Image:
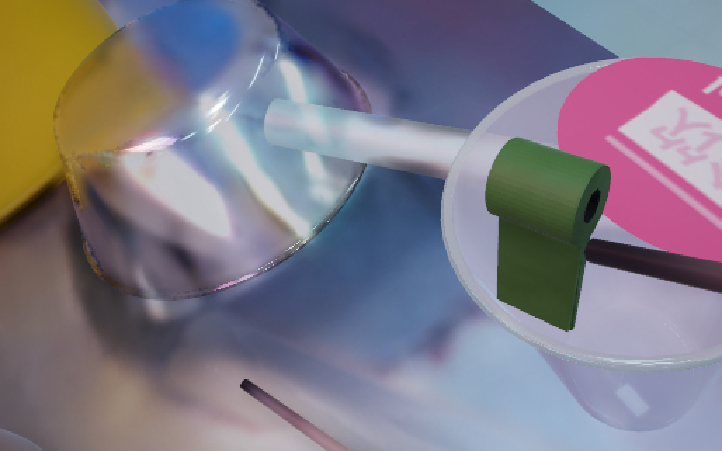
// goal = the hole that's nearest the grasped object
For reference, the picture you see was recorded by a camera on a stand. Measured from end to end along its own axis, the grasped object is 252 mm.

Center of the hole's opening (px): (592, 206)
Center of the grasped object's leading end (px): (591, 250)
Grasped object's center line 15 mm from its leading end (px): (667, 266)
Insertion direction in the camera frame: [-0.80, -0.33, 0.50]
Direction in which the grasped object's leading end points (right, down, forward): [-0.68, -0.13, 0.72]
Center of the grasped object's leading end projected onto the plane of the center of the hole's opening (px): (570, 242)
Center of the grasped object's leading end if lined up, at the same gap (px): (612, 213)
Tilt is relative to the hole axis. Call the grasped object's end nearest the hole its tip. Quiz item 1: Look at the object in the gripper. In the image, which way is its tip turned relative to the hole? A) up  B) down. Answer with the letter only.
B
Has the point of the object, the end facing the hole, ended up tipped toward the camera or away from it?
Away from it
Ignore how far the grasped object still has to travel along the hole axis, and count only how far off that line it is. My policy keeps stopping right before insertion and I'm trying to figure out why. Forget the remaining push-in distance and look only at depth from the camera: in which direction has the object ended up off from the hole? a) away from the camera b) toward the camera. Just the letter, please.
b
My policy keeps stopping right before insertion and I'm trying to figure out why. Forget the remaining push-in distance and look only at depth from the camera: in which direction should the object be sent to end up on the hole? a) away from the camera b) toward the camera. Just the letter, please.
a
